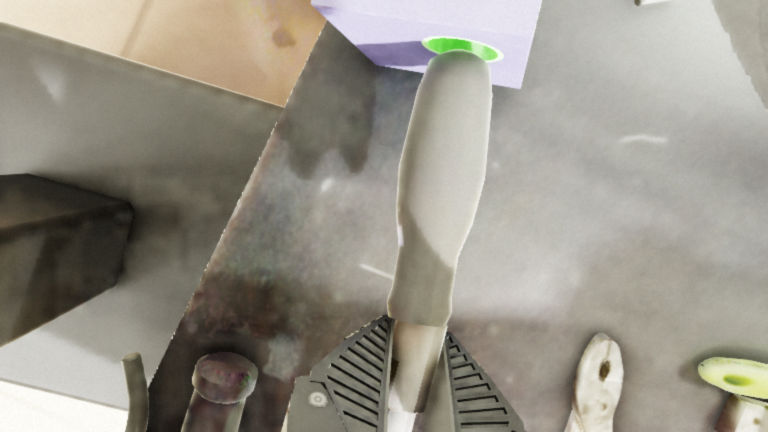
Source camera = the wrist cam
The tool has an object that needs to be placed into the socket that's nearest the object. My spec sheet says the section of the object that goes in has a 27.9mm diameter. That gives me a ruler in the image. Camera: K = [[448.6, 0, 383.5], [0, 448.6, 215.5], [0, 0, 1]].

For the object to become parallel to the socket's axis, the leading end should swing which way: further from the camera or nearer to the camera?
nearer
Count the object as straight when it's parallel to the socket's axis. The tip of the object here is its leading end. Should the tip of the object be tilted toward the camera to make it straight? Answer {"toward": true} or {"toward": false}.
{"toward": true}
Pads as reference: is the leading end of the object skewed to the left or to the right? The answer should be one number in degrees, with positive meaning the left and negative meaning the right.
3
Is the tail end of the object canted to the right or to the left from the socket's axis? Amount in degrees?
1° right
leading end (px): [462, 57]
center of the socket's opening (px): [462, 50]
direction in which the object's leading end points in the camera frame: [0.21, -0.97, 0.10]
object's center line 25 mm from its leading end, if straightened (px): [448, 119]
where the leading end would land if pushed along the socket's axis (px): [463, 51]
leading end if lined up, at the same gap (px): [460, 55]
